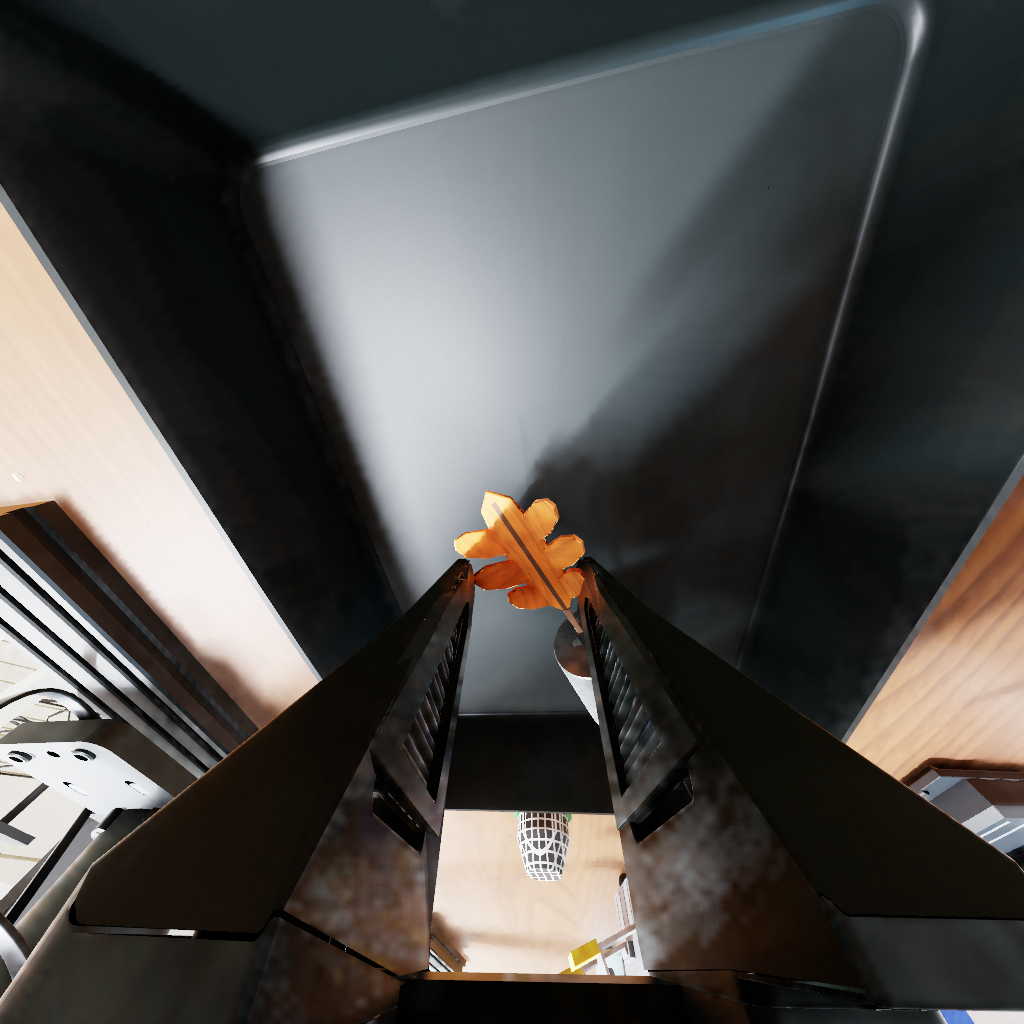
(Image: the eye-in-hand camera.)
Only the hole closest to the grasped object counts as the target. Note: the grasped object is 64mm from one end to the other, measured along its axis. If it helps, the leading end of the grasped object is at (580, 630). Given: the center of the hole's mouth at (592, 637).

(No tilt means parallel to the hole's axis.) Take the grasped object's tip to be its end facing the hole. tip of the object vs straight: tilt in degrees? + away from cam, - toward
+2°
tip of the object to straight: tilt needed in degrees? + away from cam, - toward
-2°
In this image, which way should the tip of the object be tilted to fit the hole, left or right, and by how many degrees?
Left, 4 degrees
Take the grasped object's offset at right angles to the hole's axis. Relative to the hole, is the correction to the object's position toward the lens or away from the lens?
Toward the lens
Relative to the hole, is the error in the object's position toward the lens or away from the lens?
Away from the lens
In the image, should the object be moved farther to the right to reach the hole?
Yes
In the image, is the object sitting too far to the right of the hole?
No
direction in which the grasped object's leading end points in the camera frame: [0.50, 0.76, 0.40]
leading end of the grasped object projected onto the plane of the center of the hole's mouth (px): (581, 632)
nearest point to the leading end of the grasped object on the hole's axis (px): (591, 636)
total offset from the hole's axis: 4.9 mm
